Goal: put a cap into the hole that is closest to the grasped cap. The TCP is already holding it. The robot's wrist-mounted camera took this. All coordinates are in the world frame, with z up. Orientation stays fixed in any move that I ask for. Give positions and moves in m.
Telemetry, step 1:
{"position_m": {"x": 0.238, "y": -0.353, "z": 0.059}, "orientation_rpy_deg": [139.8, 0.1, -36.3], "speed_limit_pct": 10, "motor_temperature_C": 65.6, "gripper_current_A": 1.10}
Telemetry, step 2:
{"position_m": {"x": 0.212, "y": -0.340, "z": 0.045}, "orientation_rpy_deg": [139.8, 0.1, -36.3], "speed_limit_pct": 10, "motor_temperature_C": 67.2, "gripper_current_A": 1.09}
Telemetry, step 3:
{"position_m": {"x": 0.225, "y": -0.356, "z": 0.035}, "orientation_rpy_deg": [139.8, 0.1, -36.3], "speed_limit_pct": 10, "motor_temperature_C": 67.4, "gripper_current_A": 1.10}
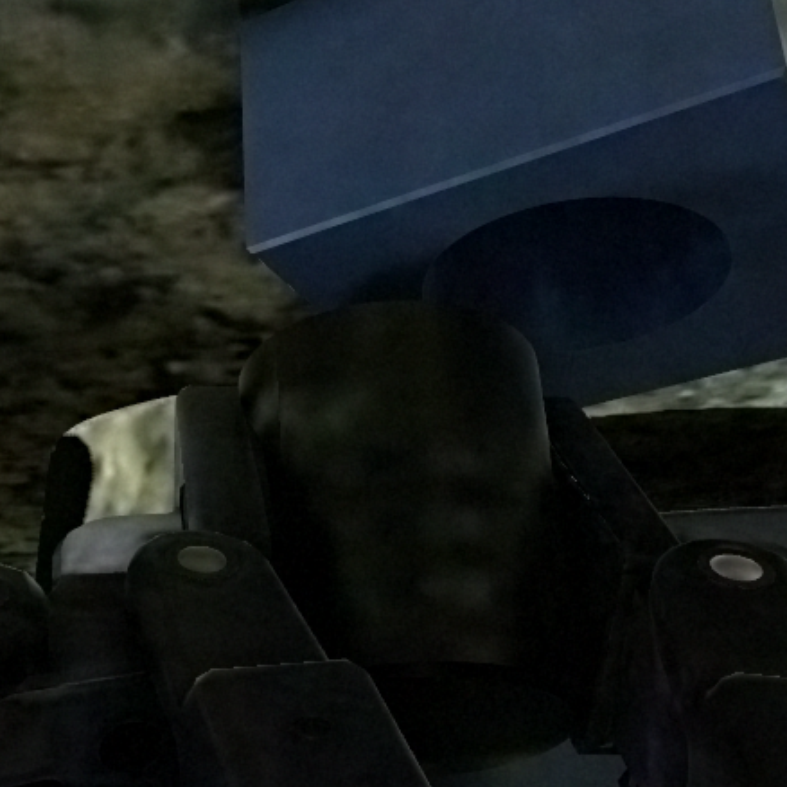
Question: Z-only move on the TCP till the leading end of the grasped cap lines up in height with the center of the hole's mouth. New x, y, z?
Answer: {"x": 0.225, "y": -0.356, "z": 0.025}

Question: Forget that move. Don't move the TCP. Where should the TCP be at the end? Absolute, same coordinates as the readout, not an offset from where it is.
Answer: {"x": 0.225, "y": -0.356, "z": 0.035}
